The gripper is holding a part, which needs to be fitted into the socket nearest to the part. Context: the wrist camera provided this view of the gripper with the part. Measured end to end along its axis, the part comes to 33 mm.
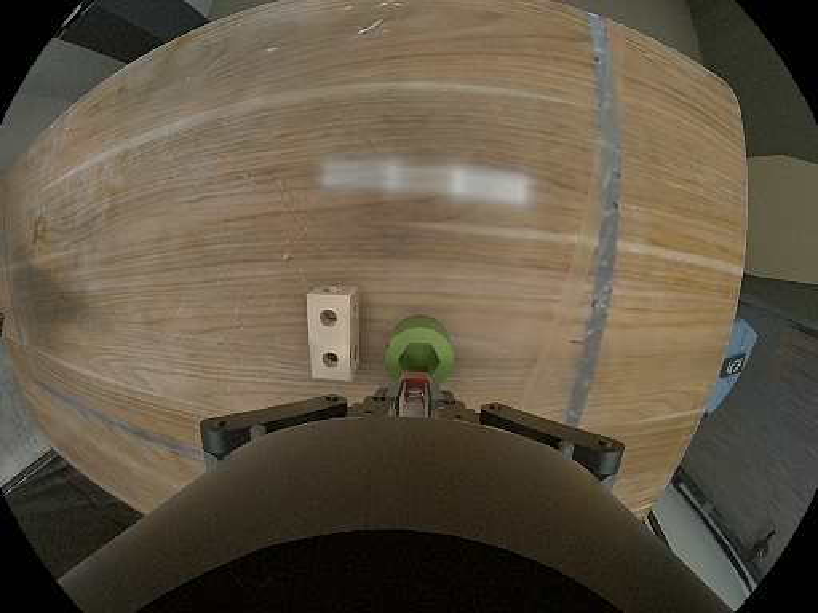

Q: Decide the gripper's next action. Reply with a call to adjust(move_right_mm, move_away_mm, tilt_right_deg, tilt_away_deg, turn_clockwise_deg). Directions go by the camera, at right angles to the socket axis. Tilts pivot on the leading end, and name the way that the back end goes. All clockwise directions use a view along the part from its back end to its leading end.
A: adjust(2.0, -8.1, 0, 7, 0)

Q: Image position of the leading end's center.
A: (415, 388)

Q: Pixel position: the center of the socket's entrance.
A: (419, 361)

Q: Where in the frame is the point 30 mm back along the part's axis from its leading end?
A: (413, 411)

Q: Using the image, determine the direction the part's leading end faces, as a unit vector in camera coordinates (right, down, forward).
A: [0.04, -0.13, 0.99]

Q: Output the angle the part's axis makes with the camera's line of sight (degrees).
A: 23°

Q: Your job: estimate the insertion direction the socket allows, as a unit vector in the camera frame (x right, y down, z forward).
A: [0.04, -0.26, 0.97]

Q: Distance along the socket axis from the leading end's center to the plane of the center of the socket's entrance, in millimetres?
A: Can't tell exactly from this far: about 9 to 30 mm. A closer look would settle it.

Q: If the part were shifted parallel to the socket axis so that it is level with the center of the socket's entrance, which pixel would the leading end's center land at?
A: (415, 371)

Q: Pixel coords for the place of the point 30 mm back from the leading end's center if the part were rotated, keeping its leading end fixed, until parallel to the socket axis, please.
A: (413, 417)
